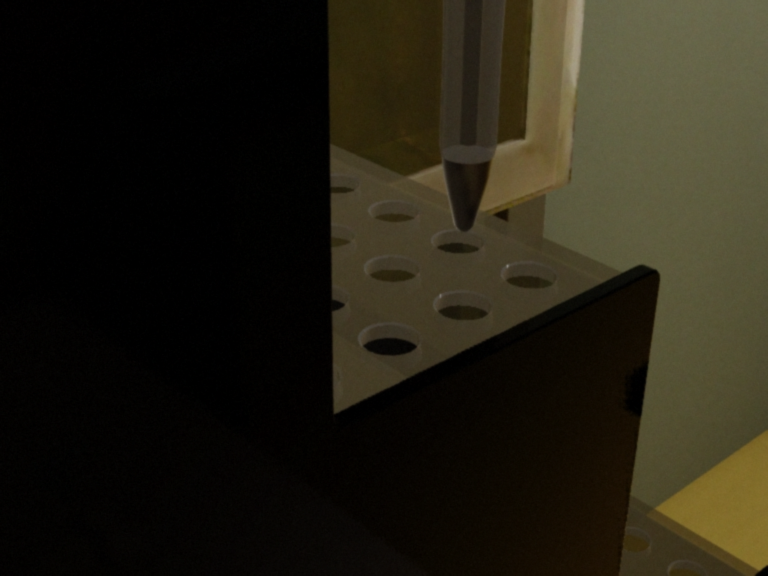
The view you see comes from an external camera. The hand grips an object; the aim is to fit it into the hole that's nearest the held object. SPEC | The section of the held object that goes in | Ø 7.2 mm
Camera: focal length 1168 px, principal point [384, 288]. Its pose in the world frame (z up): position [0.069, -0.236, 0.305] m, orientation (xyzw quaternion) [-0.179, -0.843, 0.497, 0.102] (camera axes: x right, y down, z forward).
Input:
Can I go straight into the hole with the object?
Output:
Yes. It's lined up and straight, so push it straight in.

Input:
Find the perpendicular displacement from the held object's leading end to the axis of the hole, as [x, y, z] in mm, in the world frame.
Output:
[-0.1, 0.6, 0.0]

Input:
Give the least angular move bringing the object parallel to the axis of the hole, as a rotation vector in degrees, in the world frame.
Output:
[-1, 1, 0]

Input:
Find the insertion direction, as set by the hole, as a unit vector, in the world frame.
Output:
[0.00, 0.00, -1.00]
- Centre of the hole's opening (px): [463, 305]
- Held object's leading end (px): [463, 229]
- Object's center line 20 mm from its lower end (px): [468, 128]
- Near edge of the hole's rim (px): [463, 319]
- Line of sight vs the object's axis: 65°
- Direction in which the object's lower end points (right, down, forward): [-0.01, 0.89, 0.46]

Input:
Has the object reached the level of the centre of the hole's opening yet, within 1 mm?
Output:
No
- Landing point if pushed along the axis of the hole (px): [461, 304]
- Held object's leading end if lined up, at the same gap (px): [465, 230]
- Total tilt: 2°
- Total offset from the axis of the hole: 0.6 mm
